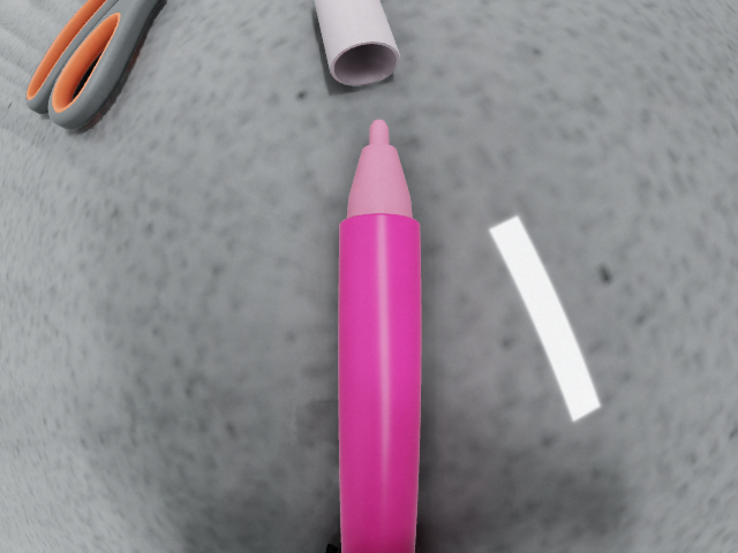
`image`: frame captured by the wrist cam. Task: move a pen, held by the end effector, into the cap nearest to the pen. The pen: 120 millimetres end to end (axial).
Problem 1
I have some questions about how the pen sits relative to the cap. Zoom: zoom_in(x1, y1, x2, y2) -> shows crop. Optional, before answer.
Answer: zoom_in(250, 0, 510, 260)
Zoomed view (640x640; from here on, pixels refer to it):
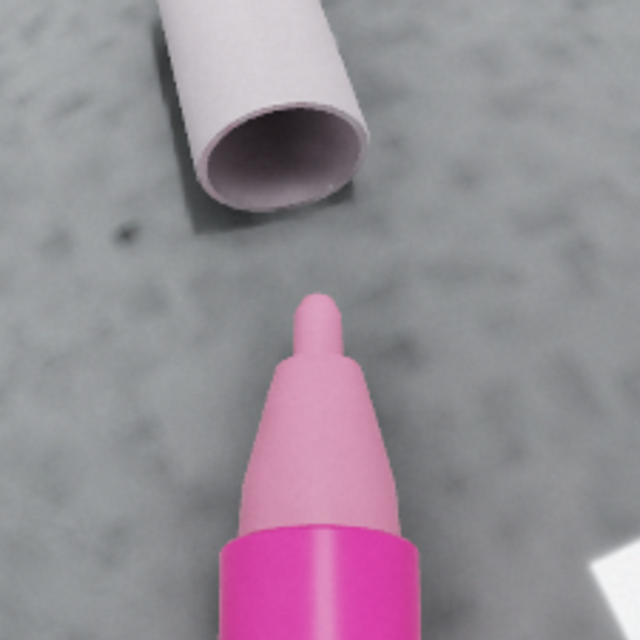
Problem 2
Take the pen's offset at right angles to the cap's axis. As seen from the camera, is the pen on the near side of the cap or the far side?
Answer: far
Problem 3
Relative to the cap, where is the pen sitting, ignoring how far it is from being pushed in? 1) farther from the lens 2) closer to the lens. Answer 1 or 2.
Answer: 1
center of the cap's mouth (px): [284, 160]
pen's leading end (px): [317, 301]
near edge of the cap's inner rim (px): [270, 111]
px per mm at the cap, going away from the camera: 6.6
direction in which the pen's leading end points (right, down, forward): [0.00, -0.99, 0.11]
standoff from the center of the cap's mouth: 15.1 mm
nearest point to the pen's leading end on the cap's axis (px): [320, 289]
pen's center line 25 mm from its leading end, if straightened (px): [386, 572]
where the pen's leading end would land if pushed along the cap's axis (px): [282, 173]
